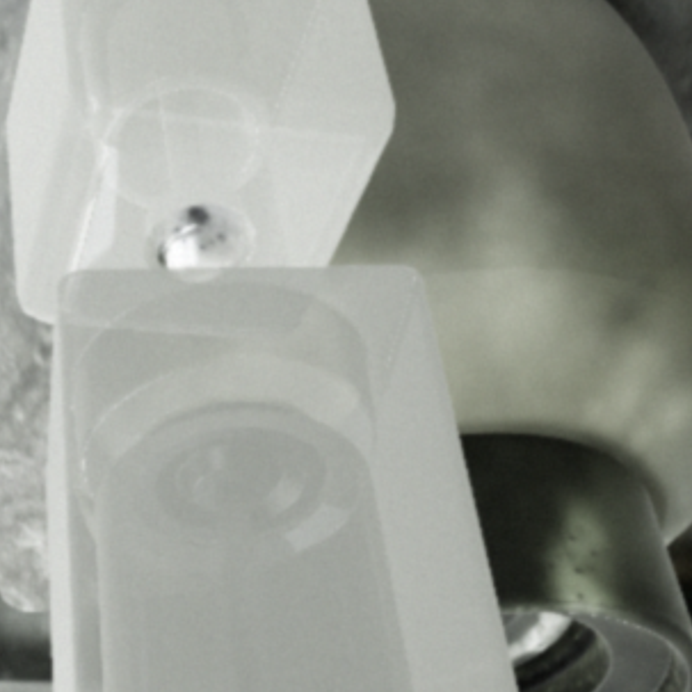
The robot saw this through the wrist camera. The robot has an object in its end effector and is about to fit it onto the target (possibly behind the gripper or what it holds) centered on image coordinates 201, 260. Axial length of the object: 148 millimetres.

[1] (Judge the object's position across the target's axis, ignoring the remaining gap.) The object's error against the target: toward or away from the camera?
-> Away

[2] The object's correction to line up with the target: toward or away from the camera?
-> Toward

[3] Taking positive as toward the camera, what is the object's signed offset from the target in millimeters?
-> -2.3 mm

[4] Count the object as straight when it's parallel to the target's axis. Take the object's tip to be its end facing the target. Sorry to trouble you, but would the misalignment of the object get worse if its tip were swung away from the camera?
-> Yes

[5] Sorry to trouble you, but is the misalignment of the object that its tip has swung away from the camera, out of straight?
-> Yes
